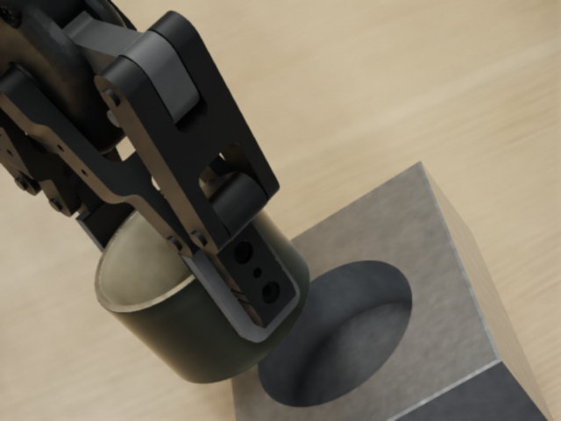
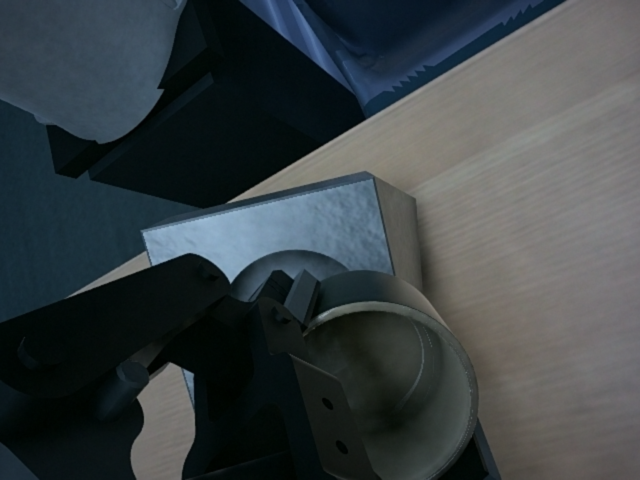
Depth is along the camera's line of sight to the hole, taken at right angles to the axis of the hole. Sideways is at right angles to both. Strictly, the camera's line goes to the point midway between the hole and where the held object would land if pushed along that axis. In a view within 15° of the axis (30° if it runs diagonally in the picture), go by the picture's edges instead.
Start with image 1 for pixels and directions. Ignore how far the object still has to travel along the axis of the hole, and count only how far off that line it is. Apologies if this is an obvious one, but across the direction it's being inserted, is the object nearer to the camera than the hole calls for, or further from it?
further
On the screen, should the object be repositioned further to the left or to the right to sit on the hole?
It should be repositioned further to the right.
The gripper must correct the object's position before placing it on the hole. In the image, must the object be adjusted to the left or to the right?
To the right
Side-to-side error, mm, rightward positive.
-18.6 mm
